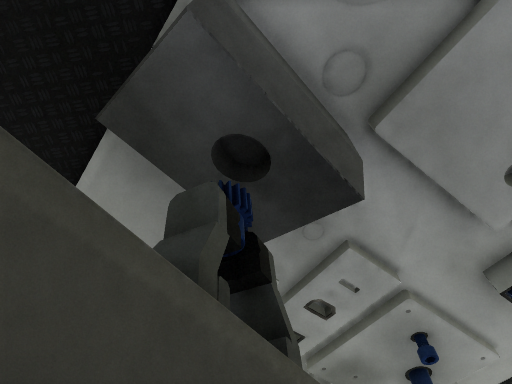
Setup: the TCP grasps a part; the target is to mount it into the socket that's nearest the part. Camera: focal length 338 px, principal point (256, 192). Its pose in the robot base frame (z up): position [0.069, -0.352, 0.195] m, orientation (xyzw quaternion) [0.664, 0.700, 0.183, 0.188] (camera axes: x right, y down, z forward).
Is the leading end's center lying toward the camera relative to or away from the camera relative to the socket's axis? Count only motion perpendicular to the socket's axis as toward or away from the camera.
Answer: away
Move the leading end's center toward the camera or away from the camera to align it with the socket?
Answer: toward
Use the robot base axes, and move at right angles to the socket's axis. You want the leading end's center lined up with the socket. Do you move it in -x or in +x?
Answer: -x
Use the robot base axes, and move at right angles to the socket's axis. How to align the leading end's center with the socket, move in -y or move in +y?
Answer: +y
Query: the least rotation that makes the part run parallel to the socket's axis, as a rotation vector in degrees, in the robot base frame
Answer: [15, -1, -4]
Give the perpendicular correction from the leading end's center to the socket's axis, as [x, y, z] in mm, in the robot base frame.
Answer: [-5.6, 3.0, 2.0]
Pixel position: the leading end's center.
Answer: (222, 201)
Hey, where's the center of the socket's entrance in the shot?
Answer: (240, 159)
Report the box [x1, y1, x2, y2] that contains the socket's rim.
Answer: [211, 133, 270, 182]
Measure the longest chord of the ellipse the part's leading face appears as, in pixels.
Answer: 58 px
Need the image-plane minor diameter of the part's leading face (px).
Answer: 39 px
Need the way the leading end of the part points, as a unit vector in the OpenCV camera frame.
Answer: [-0.08, -0.72, 0.69]
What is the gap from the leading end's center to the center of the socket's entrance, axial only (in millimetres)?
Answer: 18.6 mm
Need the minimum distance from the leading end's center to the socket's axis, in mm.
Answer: 6.7 mm
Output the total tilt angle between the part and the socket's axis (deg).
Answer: 15 degrees
